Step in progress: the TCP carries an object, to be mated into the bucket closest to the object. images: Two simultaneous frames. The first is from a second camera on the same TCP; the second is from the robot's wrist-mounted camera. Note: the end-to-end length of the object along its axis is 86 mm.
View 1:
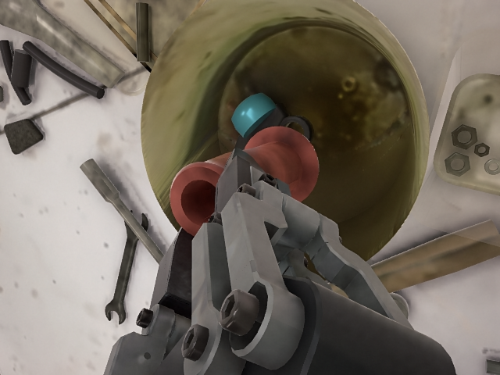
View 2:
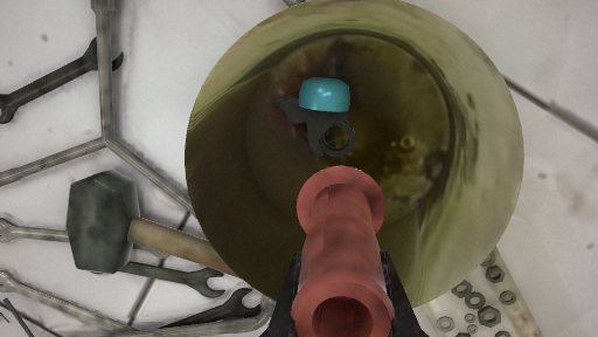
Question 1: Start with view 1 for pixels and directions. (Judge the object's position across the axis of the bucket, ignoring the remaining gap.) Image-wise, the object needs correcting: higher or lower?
Higher
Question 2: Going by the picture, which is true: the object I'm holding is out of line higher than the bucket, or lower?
lower
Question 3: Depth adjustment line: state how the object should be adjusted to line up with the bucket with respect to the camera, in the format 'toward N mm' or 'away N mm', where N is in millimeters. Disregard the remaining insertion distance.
away 4 mm
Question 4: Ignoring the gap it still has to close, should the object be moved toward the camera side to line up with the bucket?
No
